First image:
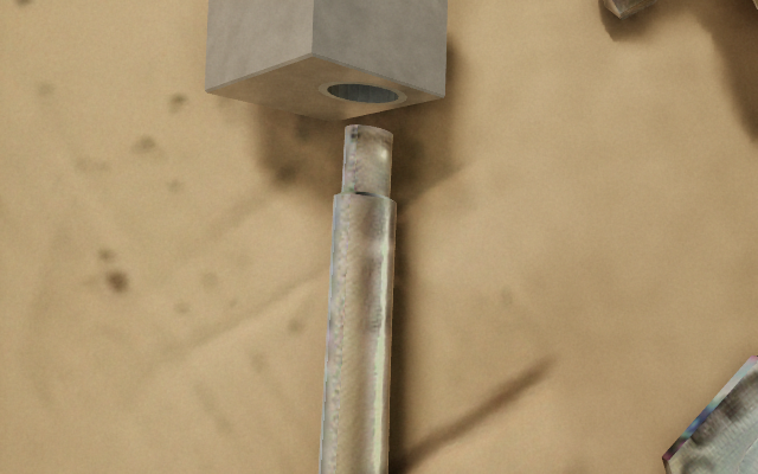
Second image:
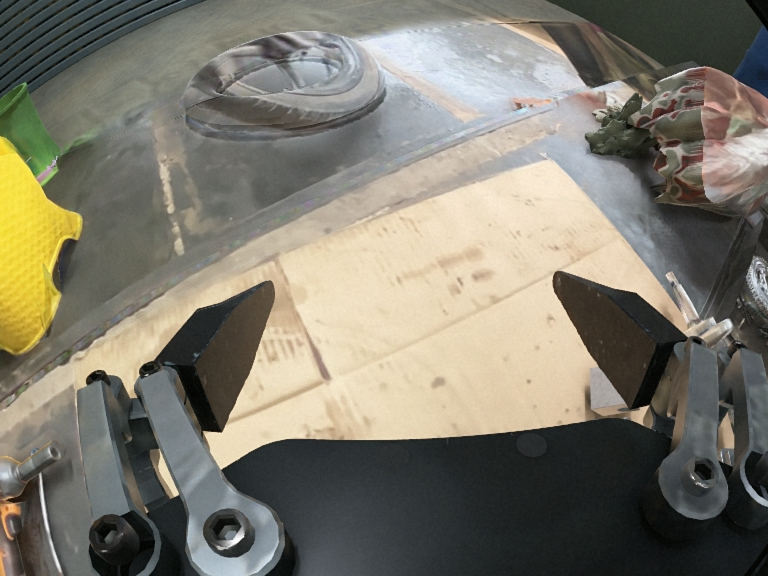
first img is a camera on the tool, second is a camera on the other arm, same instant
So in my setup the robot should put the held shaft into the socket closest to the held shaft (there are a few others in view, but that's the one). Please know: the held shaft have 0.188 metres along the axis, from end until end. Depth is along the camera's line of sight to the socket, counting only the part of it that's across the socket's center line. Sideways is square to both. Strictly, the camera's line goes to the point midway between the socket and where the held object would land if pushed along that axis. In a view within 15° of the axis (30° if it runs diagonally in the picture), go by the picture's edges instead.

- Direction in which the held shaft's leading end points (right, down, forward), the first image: [0.04, -1.00, 0.06]
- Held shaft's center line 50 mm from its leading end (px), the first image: [359, 346]
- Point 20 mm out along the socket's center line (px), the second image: [625, 429]
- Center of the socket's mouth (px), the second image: [625, 409]
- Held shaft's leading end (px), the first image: [369, 130]
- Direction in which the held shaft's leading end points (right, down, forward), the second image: [0.18, -0.85, 0.50]
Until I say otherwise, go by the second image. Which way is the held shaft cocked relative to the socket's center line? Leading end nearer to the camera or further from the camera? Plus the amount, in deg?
Further, 1.3 degrees
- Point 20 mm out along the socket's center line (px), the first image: [360, 179]
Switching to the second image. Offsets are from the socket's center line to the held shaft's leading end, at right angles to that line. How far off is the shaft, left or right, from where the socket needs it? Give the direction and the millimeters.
1 mm right
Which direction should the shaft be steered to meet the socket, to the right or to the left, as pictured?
It should be steered to the left.
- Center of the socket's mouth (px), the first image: [363, 93]
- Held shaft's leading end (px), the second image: [626, 418]
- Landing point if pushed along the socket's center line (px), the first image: [370, 94]
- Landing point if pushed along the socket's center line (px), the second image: [626, 409]
